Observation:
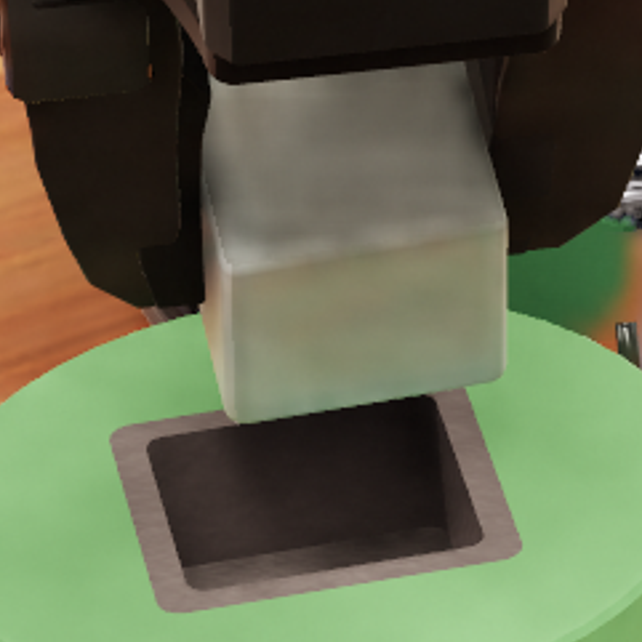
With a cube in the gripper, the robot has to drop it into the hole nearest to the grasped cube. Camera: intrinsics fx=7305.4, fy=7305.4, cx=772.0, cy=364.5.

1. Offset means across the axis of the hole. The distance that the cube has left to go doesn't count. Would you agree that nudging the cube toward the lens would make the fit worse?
No
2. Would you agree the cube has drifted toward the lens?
No
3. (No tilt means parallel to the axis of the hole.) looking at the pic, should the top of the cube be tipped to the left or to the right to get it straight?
left
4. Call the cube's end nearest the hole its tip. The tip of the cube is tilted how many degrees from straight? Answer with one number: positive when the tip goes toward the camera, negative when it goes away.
-22.3°
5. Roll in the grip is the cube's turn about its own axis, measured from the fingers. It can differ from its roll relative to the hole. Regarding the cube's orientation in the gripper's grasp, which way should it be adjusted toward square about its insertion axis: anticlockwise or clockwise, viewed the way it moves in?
Clockwise
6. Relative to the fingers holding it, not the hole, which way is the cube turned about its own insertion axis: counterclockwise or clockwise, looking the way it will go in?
Counterclockwise
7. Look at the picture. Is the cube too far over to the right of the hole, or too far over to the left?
right
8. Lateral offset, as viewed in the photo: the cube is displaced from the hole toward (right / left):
Right
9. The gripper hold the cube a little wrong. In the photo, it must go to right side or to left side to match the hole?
Left side
